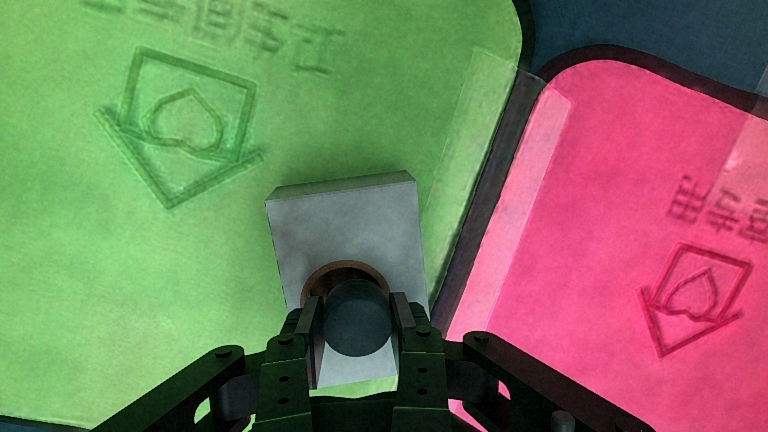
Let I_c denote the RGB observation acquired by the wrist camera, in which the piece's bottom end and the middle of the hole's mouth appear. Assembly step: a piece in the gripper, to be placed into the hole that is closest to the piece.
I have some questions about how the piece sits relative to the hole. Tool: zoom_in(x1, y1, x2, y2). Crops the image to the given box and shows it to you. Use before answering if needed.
zoom_in(280, 230, 460, 410)
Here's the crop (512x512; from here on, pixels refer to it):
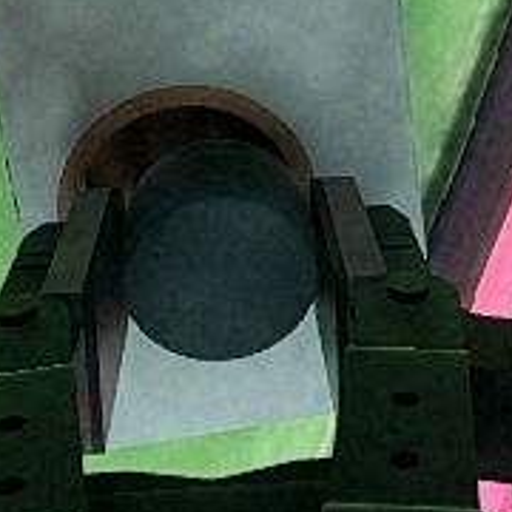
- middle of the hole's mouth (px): (188, 206)
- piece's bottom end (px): (218, 217)
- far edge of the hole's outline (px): (191, 302)
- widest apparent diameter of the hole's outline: 218 px
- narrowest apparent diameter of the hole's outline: 194 px
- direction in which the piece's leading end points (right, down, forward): [-0.09, -0.34, 0.94]
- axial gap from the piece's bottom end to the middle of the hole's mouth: 4 mm
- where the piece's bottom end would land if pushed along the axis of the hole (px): (217, 207)

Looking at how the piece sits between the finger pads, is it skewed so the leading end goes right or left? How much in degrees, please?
1 deg left

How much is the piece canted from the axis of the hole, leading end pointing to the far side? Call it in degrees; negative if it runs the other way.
-5

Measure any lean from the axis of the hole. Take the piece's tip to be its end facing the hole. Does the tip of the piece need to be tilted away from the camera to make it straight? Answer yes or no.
yes

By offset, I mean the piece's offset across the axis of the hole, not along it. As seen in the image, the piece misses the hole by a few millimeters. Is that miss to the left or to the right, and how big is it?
To the right, 5 mm

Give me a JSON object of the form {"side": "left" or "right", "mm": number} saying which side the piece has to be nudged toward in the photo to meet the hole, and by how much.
{"side": "left", "mm": 5}

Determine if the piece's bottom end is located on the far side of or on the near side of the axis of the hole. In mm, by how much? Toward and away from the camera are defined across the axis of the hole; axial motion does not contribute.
0 mm
